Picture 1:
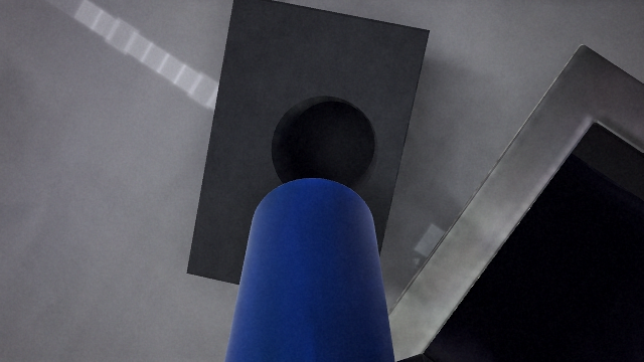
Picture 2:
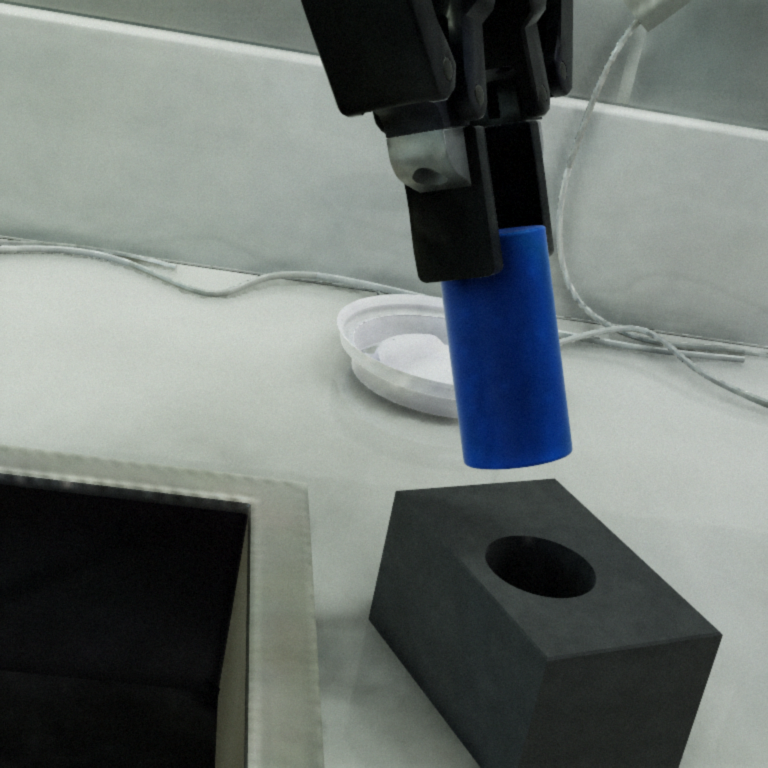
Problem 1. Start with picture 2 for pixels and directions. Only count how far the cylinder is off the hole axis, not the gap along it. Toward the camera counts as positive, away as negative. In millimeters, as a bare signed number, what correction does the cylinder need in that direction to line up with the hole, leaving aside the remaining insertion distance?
12.3

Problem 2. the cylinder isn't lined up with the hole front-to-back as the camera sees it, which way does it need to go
forward, toward the camera

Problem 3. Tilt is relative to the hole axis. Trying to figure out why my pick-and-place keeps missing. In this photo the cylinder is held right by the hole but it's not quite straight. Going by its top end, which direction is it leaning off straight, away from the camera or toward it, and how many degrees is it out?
Away from the camera, 12.5°

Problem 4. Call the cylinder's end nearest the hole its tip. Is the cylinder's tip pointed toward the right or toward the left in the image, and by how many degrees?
Toward the right, 20.8°

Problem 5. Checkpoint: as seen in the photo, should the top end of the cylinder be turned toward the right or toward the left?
right

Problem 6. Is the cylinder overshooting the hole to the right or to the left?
left

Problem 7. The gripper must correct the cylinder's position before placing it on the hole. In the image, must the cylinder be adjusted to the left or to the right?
To the right
